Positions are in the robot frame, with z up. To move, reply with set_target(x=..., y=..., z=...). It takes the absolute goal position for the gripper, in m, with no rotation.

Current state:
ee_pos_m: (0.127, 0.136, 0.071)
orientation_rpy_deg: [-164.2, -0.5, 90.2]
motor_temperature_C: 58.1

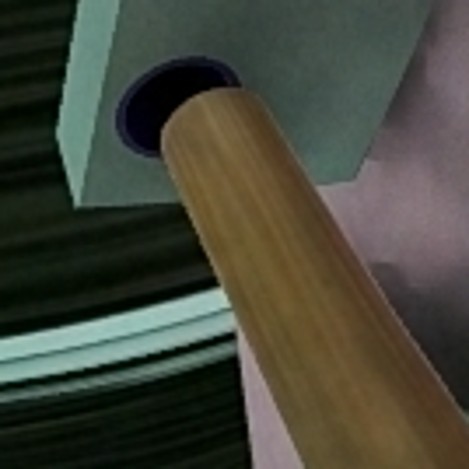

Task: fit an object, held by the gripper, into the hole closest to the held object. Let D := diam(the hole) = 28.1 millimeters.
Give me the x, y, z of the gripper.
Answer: (0.127, 0.136, 0.071)
